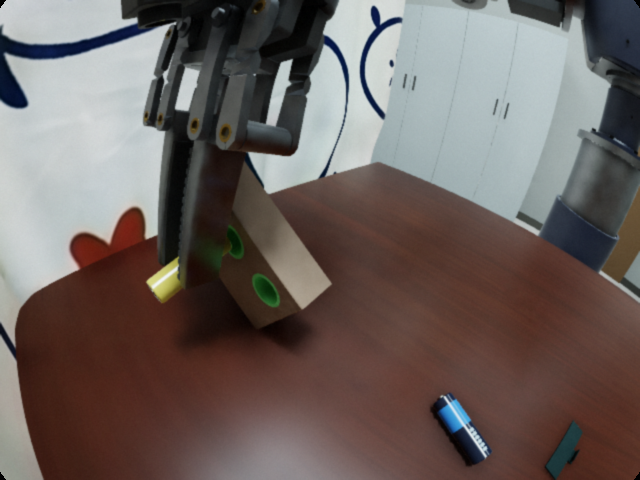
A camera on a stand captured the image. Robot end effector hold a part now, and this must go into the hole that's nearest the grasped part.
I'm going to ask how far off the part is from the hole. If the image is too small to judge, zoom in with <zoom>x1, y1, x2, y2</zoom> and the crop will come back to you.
<zoom>140, 170, 280, 310</zoom>
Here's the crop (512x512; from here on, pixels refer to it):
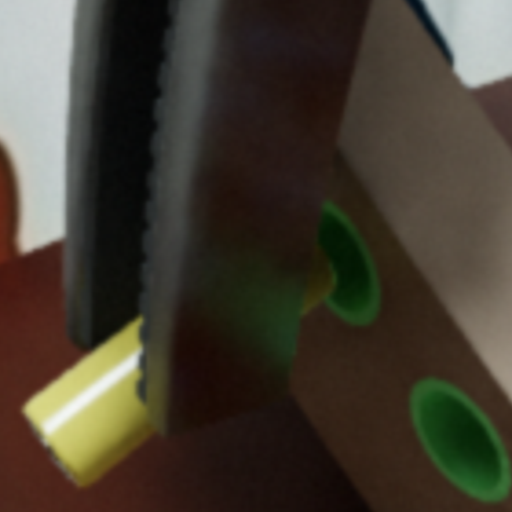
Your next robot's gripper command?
Tilt the part's back end 9° up in the image and 6° toward the camera, pivoting on its leading end. Shift the part 3 mm down in the image. Then guide it straight in.
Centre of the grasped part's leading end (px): [314, 247]
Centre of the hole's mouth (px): [335, 261]
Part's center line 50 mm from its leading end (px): [50, 450]
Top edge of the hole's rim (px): [309, 210]
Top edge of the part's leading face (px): [290, 212]
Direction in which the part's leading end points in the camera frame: [0.59, -0.55, 0.59]
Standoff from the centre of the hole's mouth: 2 mm
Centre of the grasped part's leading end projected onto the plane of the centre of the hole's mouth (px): [323, 243]
